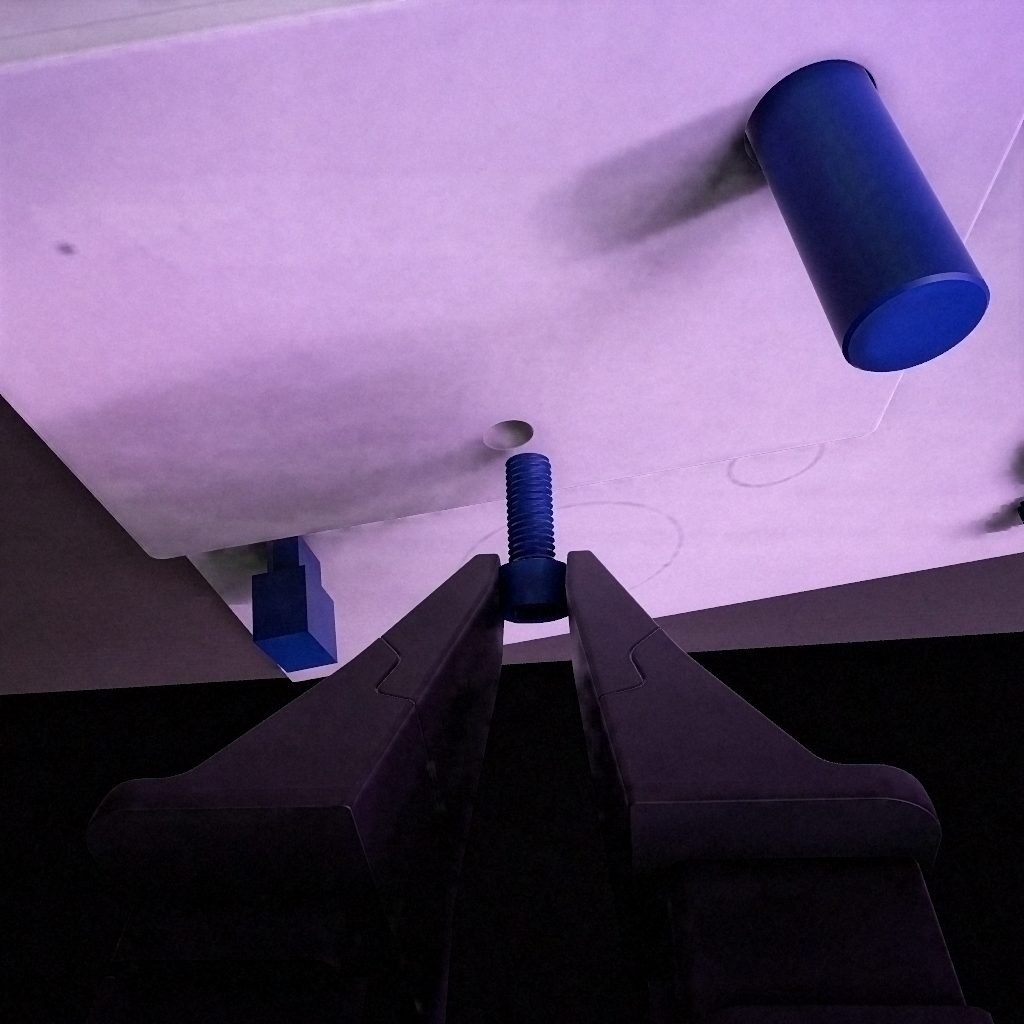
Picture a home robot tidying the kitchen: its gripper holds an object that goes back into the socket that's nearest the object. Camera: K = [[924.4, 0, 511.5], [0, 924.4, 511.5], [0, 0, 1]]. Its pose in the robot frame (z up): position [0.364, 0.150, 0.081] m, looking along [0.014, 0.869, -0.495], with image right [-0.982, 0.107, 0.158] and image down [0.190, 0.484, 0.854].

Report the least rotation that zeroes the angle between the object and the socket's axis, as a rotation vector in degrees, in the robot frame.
[8, -7, 0]

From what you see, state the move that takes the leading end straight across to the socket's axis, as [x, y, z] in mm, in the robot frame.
[2.5, -0.1, 0.0]

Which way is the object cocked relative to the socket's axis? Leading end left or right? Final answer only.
Right

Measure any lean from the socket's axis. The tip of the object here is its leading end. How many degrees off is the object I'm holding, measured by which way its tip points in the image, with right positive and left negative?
7°

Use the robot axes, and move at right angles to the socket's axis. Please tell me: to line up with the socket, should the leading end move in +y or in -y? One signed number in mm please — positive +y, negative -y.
0

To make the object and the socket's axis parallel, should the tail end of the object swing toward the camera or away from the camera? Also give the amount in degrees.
Toward, 8 deg

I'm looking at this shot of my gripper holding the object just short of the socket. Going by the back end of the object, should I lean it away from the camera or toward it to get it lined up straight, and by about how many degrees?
Toward the camera, 8°
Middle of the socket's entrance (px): [508, 435]
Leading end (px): [528, 462]
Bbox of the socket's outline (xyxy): [484, 421, 532, 449]
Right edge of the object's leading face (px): [551, 460]
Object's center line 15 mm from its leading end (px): [532, 540]
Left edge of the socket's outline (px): [484, 440]
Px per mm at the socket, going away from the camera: 3.1
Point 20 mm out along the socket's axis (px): [526, 530]
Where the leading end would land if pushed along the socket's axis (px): [522, 433]
